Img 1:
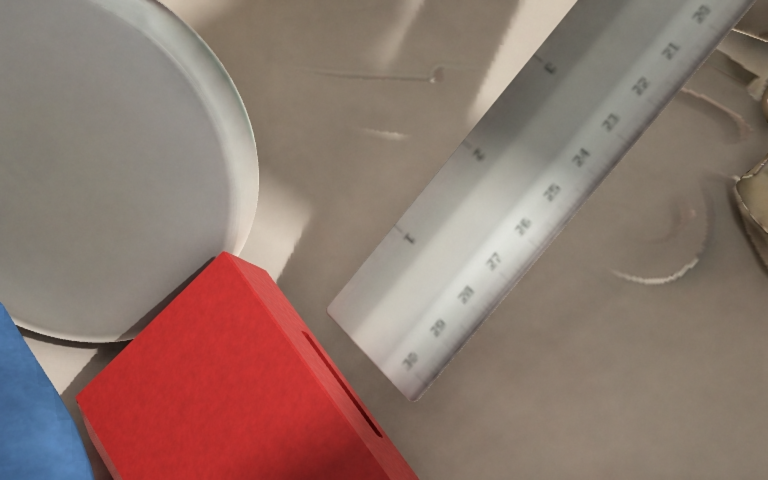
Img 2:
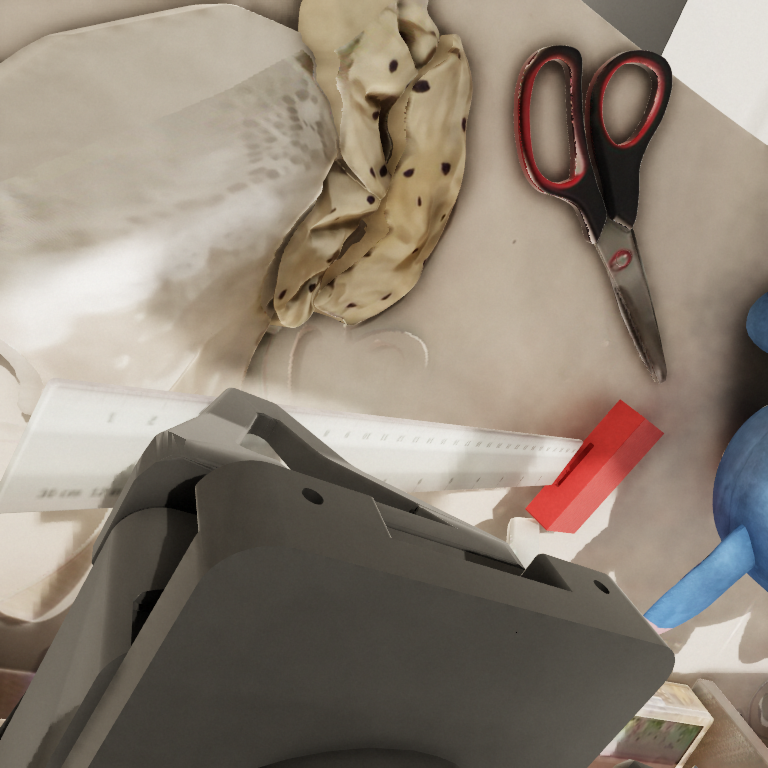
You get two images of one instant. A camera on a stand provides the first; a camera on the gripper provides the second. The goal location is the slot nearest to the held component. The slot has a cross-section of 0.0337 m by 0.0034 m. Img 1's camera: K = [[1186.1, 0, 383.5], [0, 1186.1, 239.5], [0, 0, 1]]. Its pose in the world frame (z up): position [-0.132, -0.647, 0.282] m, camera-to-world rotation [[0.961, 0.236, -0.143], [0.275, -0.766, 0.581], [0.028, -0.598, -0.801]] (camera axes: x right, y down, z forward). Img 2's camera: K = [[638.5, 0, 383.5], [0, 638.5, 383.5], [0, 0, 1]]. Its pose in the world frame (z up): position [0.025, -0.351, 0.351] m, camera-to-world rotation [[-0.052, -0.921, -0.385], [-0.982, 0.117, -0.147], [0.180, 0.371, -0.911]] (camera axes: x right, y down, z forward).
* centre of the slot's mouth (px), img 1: (341, 382)
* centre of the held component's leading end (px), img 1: (367, 356)
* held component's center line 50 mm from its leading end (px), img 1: (504, 191)
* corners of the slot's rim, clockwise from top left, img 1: (300, 329), (306, 332), (384, 438), (377, 436)
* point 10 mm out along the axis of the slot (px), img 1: (371, 354)
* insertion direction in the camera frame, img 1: [-0.71, 0.69, 0.14]
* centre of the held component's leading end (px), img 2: (566, 462)
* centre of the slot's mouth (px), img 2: (574, 465)
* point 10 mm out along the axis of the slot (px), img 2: (568, 462)
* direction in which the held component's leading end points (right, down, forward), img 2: [0.58, 0.11, 0.81]
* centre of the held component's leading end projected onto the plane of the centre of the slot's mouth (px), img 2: (570, 464)
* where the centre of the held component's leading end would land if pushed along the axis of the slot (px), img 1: (342, 380)
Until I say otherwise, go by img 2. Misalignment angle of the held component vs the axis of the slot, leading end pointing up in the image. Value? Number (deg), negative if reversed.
7
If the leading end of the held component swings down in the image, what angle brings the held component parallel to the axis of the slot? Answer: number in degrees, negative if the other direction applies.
7
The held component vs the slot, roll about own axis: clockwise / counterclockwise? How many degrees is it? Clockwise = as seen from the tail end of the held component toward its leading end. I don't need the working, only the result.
counterclockwise, 2 degrees
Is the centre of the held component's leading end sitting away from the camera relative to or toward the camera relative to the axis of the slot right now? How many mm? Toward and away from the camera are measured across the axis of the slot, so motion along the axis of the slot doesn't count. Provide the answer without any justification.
away, 2.0 mm
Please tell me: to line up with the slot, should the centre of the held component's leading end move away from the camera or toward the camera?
toward
